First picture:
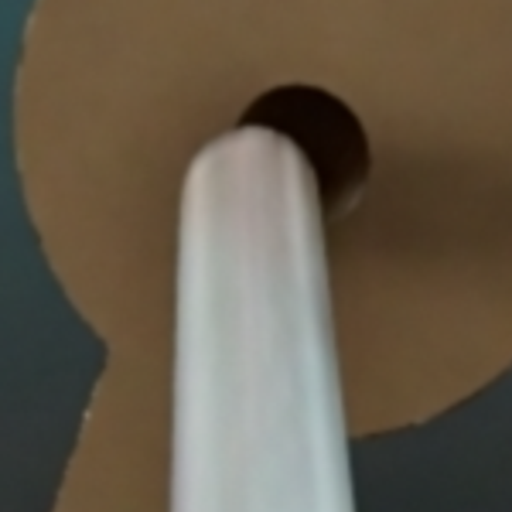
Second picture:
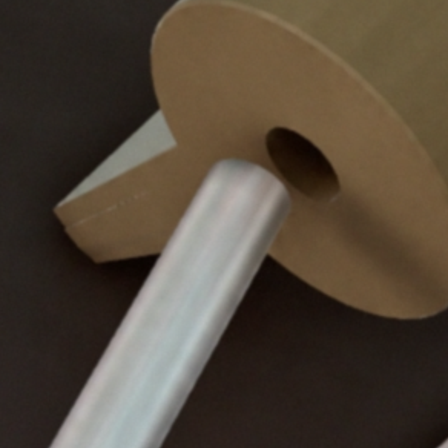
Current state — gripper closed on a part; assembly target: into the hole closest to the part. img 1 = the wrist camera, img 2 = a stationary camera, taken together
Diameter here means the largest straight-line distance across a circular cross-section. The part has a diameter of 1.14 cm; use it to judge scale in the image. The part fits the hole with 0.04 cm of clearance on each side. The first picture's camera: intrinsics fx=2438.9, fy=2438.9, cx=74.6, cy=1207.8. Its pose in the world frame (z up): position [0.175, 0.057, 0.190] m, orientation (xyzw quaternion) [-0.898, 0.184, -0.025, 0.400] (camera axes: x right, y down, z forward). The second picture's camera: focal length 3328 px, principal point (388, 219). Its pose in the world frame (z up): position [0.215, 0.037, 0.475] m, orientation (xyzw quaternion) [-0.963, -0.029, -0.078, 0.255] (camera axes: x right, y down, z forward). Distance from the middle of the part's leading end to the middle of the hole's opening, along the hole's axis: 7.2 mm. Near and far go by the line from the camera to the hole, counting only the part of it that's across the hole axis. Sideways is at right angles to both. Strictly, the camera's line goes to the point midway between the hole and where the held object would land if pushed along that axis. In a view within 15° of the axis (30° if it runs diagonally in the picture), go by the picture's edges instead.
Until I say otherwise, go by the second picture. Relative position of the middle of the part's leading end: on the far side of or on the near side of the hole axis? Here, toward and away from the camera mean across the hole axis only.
Far side

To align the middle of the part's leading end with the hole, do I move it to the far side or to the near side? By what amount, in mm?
Near side, 1 mm

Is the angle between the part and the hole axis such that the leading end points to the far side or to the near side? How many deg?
Far side, 9°

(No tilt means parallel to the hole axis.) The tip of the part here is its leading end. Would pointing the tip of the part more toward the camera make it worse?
No
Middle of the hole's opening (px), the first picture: (299, 158)
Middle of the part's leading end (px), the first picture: (249, 198)
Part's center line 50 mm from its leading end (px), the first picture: (258, 419)
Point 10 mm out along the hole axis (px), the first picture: (271, 204)
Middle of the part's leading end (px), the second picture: (250, 189)
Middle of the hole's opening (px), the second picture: (302, 165)
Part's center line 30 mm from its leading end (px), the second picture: (150, 366)
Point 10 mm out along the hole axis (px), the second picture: (252, 214)
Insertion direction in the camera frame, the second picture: [0.62, -0.63, 0.47]
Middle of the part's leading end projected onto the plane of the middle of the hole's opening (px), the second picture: (286, 155)
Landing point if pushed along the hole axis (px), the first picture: (270, 165)
